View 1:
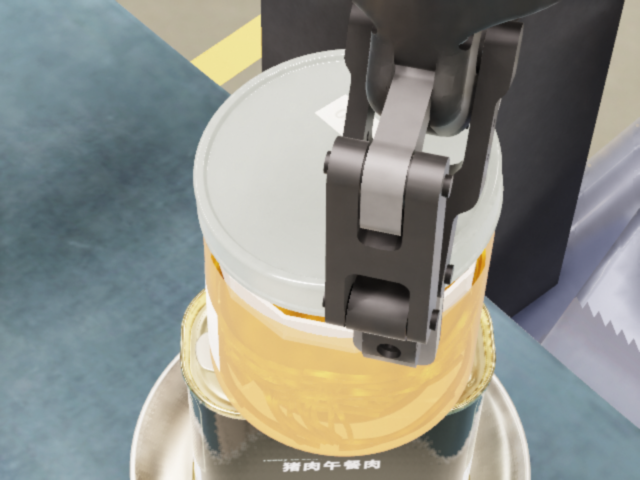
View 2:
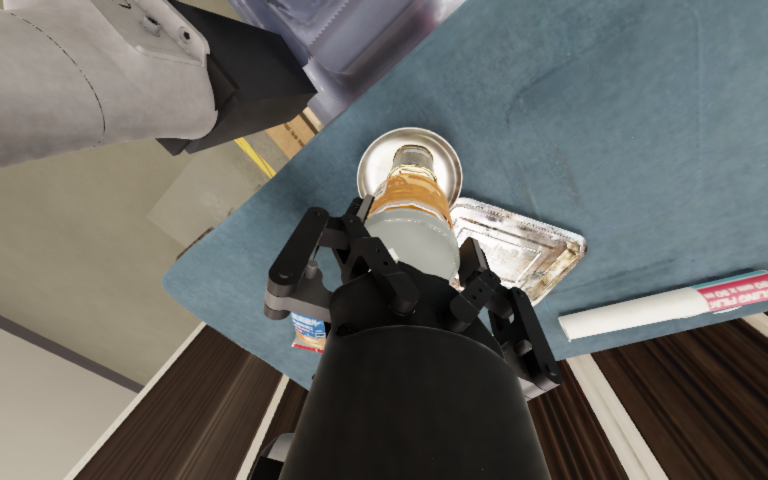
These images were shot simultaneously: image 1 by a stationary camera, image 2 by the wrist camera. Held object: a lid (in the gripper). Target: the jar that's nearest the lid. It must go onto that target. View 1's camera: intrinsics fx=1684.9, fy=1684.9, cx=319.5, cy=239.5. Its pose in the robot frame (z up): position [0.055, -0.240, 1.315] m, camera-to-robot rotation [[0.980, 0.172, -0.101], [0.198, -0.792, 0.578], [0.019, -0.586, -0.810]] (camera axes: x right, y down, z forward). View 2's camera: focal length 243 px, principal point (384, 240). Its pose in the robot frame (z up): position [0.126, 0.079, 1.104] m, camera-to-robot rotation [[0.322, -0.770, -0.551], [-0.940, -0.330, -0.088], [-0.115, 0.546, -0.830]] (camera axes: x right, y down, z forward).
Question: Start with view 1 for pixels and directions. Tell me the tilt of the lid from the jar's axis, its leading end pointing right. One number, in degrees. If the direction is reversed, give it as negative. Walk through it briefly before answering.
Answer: Leading end at (349, 190)
10 mm back along its center line: (347, 168)
If it were straight, that would be at (350, 168)
The difference has a component of 3.5 px left
At about 3.66 px/mm, that's 3.5 / 3.66 = 1.0 mm
Its tail end leans asin(1.0 / 10) = 6° that way, so its leading end points right
Final answer: 6
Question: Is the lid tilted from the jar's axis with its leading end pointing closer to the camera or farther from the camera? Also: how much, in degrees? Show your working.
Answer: If it were straight, the lid would be seen about 38° from end-on
It's seen about 38° from end-on
Its tail end leans 38 - 38 = 0°
Final answer: 0°
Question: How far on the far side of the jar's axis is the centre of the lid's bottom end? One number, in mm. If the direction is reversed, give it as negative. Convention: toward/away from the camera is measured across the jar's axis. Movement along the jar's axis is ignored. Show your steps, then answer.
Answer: View 1: leading end at (349, 190), jar at (348, 217)
View 2: leading end at (404, 253), jar at (405, 244)
Let g be the gap along the axis, d the offset away from view 1's camera, and s the offset to the right in view 1
s ≈ -0.2 mm
In view 1 it looks 7.3 mm out along the axis: 0.6 g + 0.8 d = 7.3
In view 2 it looks -0.4 mm across the axis (right is positive): -0.99 d + 0.17 s = -0.4
Solving: g = 11.7 mm, d = 0.4 mm
Final answer: 0.4
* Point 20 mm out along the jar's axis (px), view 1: (350, 173)
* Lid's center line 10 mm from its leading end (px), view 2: (403, 261)
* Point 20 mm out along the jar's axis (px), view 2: (404, 259)
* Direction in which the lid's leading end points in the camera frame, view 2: [0.14, -0.62, 0.77]
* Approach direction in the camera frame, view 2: [0.11, -0.55, 0.83]
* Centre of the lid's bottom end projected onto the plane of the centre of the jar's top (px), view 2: (405, 244)
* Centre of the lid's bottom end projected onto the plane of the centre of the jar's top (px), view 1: (347, 216)
